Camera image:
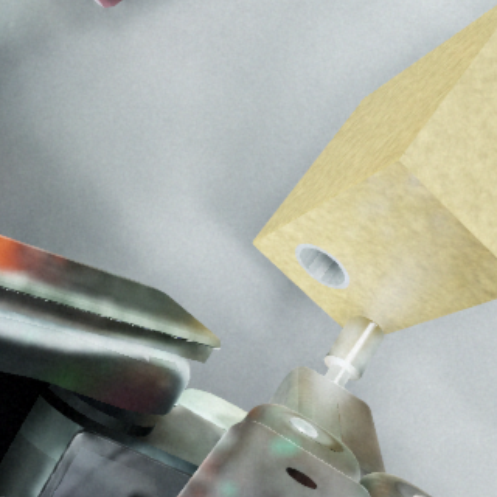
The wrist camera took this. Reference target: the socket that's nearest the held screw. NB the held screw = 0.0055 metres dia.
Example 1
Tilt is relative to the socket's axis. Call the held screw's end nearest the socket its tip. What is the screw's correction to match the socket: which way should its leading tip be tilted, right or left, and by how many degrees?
Right, 3.9 degrees
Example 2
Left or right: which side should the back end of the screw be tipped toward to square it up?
Left
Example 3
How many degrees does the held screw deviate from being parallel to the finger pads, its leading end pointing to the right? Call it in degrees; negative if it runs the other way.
2.7
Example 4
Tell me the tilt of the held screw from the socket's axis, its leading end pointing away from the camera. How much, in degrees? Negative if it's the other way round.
-0.8
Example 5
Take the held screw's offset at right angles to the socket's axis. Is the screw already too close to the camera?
No
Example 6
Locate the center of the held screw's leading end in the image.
(367, 326)
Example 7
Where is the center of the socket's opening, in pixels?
(322, 266)
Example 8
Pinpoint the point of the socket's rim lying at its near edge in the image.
(328, 255)
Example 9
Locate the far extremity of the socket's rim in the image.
(315, 276)
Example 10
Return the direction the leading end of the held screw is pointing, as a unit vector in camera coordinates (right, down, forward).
[0.52, -0.81, 0.27]
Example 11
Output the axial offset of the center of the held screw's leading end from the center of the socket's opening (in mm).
0.8 mm
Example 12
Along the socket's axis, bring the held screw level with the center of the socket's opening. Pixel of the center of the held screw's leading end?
(370, 322)
